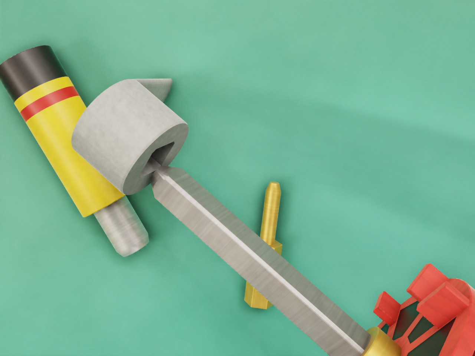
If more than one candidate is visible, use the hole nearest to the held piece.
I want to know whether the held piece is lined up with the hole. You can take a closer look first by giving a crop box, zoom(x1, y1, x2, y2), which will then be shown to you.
zoom(100, 110, 250, 260)
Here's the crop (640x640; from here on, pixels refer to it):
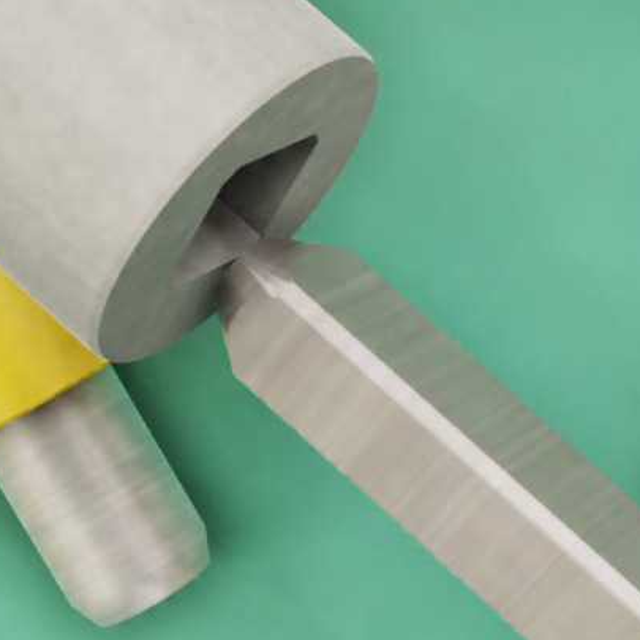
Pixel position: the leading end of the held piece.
[243, 268]
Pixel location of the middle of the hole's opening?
[243, 212]
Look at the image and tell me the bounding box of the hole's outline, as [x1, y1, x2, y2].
[158, 129, 325, 297]
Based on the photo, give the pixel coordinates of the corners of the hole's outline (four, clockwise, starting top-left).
[230, 171], [325, 129], [254, 248], [158, 297]
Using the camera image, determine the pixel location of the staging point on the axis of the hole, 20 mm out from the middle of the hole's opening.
[463, 406]
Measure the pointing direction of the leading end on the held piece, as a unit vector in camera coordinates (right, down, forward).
[-0.75, -0.65, 0.15]
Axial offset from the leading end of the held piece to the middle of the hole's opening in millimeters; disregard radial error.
0.5 mm
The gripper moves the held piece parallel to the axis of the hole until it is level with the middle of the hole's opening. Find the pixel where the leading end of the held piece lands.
[239, 264]
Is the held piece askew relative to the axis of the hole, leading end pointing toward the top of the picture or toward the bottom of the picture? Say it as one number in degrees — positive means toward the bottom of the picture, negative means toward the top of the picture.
0
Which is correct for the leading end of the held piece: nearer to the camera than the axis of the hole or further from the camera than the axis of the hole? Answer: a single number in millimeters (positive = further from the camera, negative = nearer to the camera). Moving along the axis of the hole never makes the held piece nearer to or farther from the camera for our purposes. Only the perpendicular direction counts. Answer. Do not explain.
+7.7
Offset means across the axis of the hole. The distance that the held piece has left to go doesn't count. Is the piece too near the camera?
No
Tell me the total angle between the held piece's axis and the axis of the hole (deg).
0°
